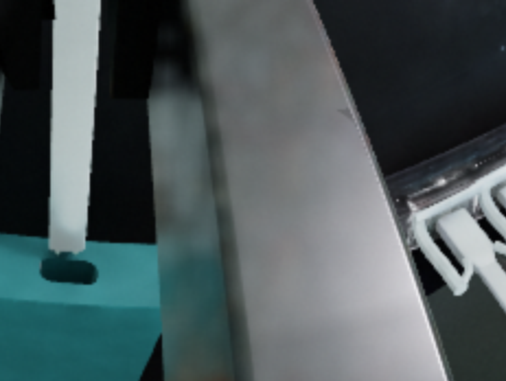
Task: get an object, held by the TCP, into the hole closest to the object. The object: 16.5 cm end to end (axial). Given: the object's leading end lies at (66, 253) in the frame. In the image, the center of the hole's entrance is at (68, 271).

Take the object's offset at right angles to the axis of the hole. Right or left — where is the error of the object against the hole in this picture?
Left

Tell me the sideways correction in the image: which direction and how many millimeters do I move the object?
Right, 1.1 mm

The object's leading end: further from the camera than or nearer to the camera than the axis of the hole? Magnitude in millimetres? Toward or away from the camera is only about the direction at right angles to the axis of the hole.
Further, 3.8 mm

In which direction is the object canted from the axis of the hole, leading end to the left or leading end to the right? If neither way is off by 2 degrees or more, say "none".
Right

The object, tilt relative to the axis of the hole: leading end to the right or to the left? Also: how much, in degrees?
Right, 7 degrees
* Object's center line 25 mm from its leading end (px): (67, 166)
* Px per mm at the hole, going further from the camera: 4.0
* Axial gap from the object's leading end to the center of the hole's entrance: 0.7 mm
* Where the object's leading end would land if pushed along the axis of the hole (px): (66, 255)
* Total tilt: 7 degrees
